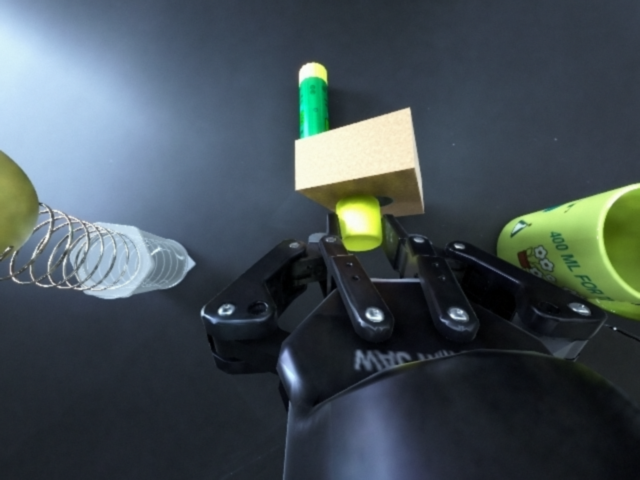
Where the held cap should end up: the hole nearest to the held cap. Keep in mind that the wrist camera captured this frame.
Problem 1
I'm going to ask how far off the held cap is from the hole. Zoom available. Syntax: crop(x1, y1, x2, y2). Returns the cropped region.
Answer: crop(280, 140, 420, 280)
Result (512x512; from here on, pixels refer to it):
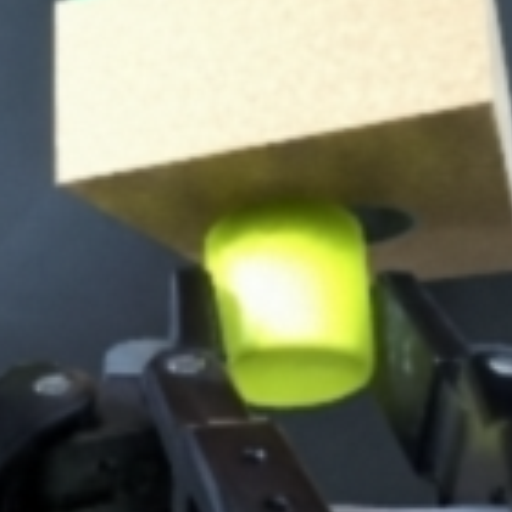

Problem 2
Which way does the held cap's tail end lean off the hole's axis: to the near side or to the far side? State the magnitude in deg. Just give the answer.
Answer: Near side, 17 degrees

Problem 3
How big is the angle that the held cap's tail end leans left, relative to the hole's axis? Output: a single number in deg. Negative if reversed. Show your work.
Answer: Leading end at (283, 242)
20 mm back along its center line: (289, 332)
If it were straight, that would be at (287, 341)
The difference has a component of 2.5 px right
At about 5.28 px/mm, that's 2.5 / 5.28 = 0.5 mm
Its tail end leans asin(0.5 / 20) = 1° that way, so its leading end points left
=> -1

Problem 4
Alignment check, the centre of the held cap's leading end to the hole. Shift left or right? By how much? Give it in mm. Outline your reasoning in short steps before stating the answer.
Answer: Leading end at (283, 242), hole at (336, 229)
Gap along the axis ≈ 5.8 mm
Pushed straight in, it lands at (282, 213)
Its miss has a component of 53.3 px left
Scale that way ≈ 4.96 px/mm
Offset = 53.3 / 4.96 = 10.7 mm
=> Right, 10.7 mm

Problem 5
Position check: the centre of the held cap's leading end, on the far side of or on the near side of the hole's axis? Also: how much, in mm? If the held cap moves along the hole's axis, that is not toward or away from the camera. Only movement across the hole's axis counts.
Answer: Can't tell exactly from this view: somewhere between 22.0 mm to the near side and 10.0 mm to the near side. I'd look again from closer, or from another side.

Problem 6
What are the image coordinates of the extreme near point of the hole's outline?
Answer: (337, 207)

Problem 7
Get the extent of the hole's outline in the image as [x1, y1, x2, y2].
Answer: [261, 206, 413, 249]
